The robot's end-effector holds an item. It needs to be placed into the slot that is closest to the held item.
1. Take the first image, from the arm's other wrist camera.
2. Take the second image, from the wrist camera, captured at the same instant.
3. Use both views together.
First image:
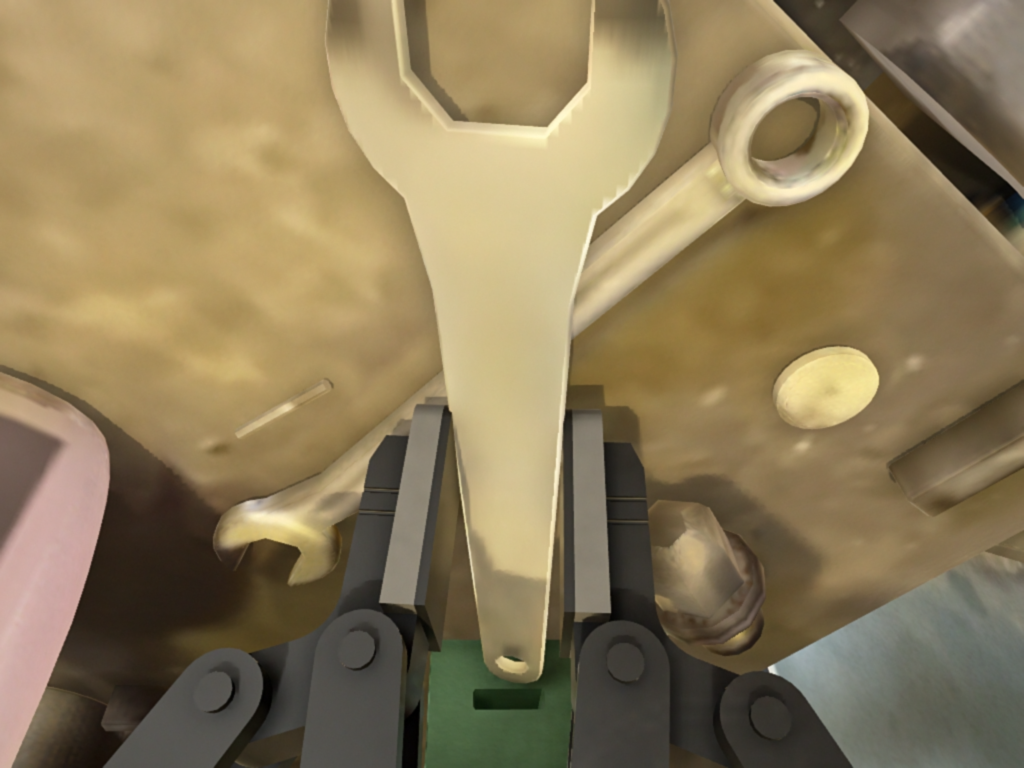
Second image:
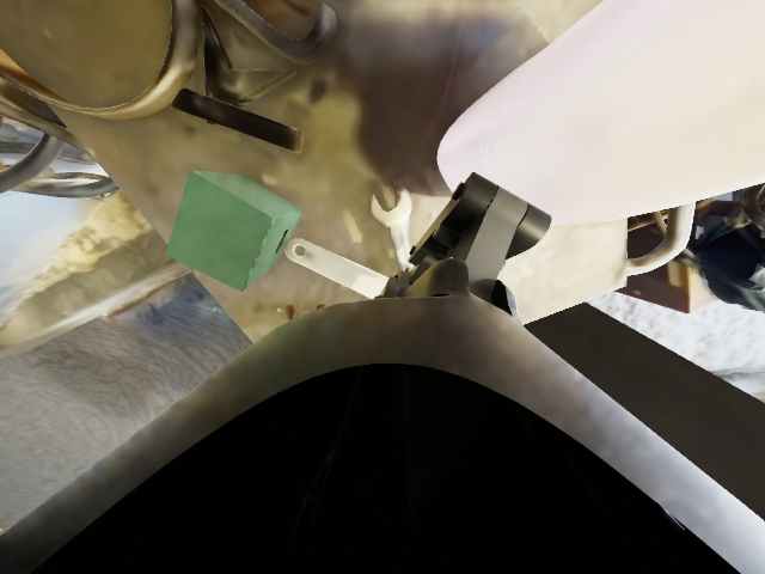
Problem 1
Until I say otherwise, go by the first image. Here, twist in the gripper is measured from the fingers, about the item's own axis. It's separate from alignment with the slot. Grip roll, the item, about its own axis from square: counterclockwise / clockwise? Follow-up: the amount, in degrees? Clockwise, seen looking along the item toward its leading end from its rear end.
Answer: clockwise, 9°

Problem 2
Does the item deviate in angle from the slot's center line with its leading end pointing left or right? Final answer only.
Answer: right

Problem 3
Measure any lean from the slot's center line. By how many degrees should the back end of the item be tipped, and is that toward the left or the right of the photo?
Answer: 4°, toward the right.

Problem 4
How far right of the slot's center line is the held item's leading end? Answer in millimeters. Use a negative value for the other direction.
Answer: 0.5

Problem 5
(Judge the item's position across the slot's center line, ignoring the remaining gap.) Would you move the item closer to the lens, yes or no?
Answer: Yes

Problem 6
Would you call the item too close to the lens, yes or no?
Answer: No

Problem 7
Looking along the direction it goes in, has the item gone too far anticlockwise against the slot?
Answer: No
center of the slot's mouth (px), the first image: (509, 699)
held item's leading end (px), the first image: (513, 677)
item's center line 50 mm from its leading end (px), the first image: (510, 566)
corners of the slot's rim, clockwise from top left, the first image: (473, 688), (544, 688), (545, 709), (472, 709)
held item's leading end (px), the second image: (284, 243)
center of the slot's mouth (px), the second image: (280, 242)
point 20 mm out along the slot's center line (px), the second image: (311, 259)
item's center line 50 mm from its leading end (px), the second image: (356, 277)
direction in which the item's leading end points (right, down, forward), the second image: [-0.88, -0.41, -0.23]
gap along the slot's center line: 1.3 mm
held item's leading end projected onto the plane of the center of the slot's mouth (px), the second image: (283, 242)
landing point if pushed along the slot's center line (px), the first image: (513, 679)
